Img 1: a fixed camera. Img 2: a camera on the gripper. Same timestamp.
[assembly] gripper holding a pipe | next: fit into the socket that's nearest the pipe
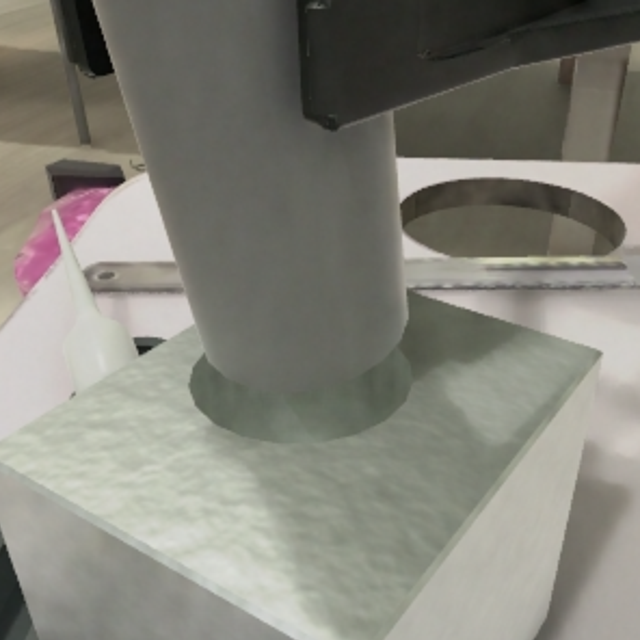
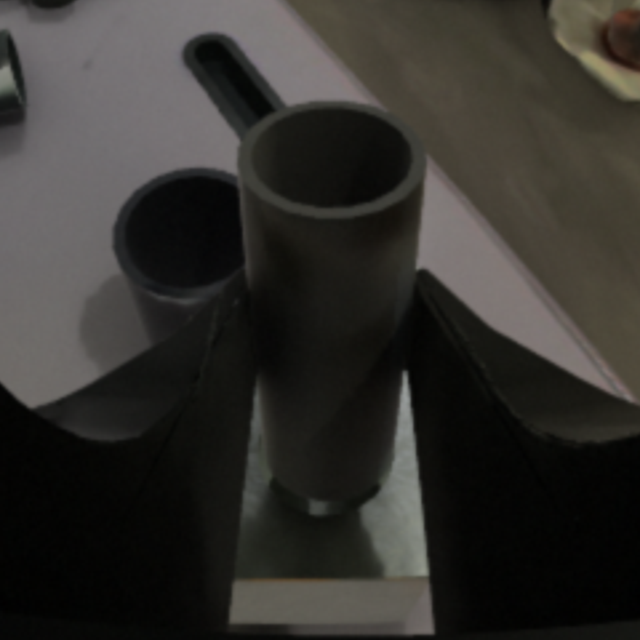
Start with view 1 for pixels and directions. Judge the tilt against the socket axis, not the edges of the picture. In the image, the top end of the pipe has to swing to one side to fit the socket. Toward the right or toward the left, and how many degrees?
Toward the right, 7°
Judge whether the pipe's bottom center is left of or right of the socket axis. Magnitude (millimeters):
0.6 mm right
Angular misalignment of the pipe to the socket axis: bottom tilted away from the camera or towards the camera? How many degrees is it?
9° away
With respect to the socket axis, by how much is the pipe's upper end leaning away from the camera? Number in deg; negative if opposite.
-9
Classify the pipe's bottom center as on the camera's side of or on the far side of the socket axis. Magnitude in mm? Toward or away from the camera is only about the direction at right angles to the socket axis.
1.6 mm to the far side
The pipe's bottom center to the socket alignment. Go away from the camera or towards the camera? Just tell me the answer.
towards
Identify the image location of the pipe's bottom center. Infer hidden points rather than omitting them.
(304, 319)
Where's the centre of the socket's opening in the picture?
(301, 374)
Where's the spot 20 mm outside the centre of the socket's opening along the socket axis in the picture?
(296, 234)
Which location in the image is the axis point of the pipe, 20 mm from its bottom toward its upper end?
(277, 180)
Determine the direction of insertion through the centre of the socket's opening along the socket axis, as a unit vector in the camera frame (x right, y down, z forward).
[-0.02, 0.82, 0.57]
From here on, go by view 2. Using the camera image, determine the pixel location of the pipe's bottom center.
(328, 444)
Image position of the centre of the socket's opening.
(325, 450)
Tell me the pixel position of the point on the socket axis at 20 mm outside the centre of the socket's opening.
(326, 414)
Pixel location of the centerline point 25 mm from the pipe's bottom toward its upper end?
(329, 372)
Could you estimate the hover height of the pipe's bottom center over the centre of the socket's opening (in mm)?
7.5
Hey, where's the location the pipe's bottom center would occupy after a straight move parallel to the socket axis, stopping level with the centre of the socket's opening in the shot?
(328, 457)
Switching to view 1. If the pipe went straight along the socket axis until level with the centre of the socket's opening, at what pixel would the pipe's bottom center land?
(305, 367)
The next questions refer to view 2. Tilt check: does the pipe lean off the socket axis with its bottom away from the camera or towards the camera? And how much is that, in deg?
11° towards
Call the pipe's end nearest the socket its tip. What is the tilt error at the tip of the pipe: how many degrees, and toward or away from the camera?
11° toward the camera
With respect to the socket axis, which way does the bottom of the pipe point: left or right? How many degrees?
0°
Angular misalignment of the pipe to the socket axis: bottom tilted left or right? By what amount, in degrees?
0°
